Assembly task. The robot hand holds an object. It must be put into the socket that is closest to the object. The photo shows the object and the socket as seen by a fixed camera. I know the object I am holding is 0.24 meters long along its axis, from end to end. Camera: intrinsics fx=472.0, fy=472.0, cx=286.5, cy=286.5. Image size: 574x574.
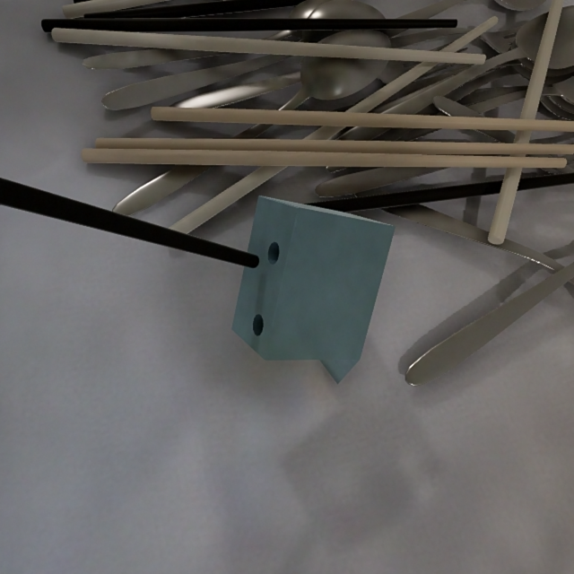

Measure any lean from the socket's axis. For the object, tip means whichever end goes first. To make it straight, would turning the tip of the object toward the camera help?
Yes

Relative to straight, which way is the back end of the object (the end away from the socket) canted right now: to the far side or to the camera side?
Camera side

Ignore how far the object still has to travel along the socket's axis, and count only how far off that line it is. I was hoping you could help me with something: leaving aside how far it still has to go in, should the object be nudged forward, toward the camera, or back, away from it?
forward

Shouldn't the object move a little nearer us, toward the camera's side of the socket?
Yes

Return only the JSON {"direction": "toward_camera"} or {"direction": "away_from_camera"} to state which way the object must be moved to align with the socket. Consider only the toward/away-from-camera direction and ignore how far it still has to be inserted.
{"direction": "toward_camera"}

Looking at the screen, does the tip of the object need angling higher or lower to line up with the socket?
Higher

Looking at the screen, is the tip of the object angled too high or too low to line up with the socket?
Too low

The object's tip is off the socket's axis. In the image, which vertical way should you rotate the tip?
Up

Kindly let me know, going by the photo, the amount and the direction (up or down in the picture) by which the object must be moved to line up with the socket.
Up, 3.5 mm

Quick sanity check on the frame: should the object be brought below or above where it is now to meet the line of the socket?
Above
